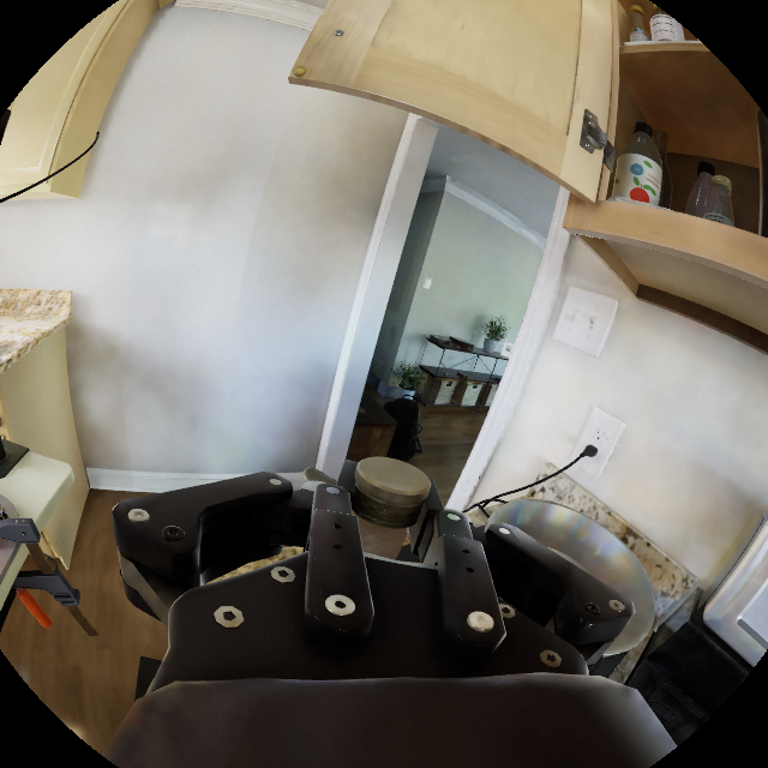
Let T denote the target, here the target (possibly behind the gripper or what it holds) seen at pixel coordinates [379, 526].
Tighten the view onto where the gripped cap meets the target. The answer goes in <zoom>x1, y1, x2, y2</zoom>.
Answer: <zoom>320, 460, 440, 580</zoom>
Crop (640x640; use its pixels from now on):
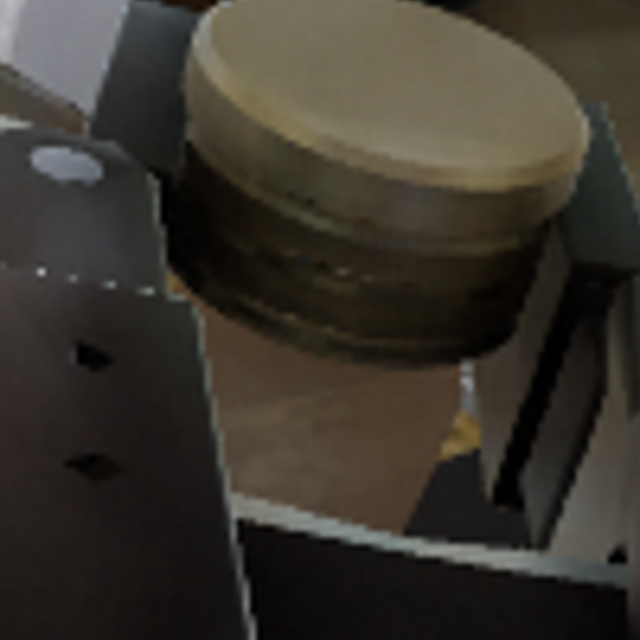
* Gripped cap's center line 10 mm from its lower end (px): (373, 147)
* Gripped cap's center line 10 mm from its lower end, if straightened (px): (375, 159)
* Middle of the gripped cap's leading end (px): (340, 253)
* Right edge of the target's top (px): (463, 407)
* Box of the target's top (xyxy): [160, 250, 463, 472]
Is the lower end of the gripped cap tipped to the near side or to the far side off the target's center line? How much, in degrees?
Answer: Near side, 9.0 deg
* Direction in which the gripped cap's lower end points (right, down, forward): [-0.25, 0.95, 0.16]
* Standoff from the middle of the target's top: 8.0 mm
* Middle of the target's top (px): (314, 355)
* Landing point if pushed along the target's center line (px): (314, 323)
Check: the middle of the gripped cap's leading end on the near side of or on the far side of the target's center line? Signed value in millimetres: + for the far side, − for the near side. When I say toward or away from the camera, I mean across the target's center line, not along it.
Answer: 3.7
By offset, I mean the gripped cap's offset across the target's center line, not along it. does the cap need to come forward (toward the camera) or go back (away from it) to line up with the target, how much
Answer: forward, 3.7 mm
